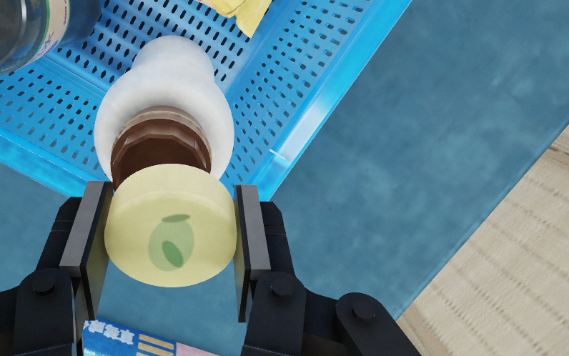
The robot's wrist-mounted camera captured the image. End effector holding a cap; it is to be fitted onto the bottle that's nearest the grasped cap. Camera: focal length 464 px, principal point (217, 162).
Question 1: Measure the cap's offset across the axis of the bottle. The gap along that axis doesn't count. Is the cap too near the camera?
No

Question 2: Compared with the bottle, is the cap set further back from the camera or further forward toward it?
Further back

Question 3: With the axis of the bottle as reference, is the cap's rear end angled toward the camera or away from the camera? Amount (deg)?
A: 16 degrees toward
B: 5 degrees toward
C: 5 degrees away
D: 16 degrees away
D

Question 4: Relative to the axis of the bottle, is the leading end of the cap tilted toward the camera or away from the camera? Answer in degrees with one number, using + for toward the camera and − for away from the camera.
16
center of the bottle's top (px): (159, 179)
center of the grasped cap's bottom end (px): (173, 211)
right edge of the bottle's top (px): (206, 183)
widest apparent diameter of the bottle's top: 95 px
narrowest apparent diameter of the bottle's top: 87 px
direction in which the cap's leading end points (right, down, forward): [-0.04, -0.58, 0.81]
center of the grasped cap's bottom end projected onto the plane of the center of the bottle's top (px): (174, 188)
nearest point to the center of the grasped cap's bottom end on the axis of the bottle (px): (156, 201)
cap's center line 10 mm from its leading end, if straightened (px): (172, 226)
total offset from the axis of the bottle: 6.5 mm
